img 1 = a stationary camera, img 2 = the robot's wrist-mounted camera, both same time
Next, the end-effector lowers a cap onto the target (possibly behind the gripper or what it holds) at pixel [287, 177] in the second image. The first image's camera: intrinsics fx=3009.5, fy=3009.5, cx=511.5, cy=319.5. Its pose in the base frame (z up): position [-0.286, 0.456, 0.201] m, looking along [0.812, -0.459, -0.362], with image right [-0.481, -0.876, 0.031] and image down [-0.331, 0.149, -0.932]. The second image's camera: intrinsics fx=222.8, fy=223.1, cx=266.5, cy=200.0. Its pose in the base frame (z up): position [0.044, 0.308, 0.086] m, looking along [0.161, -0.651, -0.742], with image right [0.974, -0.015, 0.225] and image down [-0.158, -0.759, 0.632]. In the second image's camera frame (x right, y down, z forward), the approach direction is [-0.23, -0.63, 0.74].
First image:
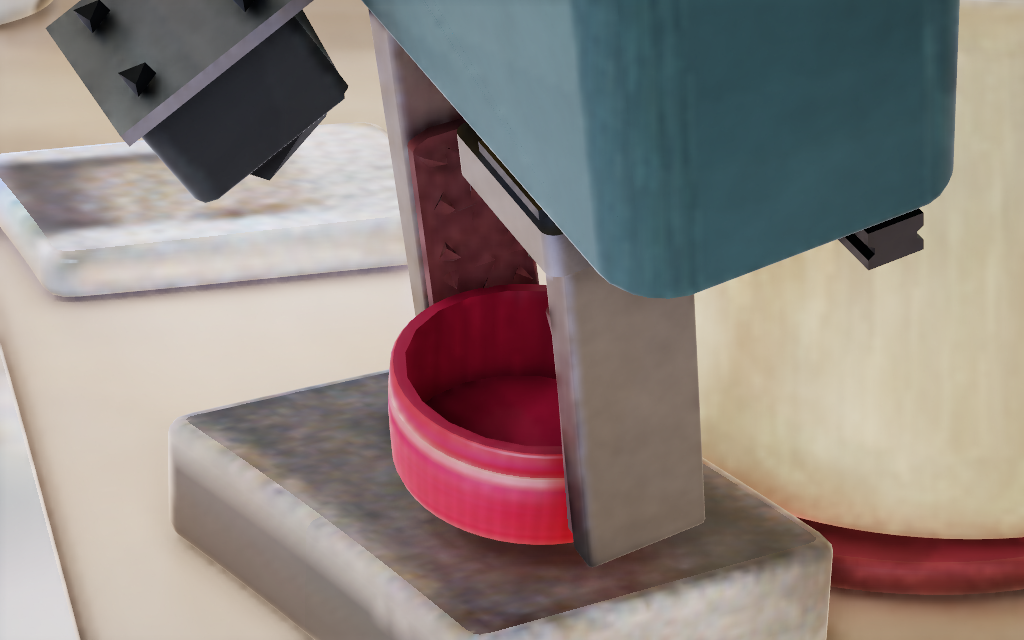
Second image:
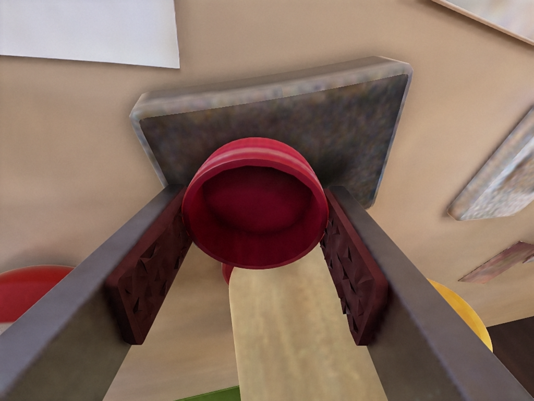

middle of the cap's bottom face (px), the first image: [529, 463]
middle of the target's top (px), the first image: [493, 473]
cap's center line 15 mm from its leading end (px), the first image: [536, 378]
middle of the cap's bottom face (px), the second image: [257, 190]
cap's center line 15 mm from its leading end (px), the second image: [255, 219]
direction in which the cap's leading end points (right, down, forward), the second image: [0.00, -0.59, 0.81]
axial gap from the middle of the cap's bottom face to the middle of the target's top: 7.0 mm
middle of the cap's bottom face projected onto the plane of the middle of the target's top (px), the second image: [254, 179]
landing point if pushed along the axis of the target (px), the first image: [527, 508]
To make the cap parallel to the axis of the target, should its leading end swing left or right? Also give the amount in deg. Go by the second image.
left, 11 deg
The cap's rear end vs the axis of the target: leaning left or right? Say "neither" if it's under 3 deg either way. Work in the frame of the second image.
left
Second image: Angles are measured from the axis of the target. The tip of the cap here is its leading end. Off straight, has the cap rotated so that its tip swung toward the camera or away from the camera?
Away from the camera
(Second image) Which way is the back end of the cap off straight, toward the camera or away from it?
Toward the camera, by 9°.
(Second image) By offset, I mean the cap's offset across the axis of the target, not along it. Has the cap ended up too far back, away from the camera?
No
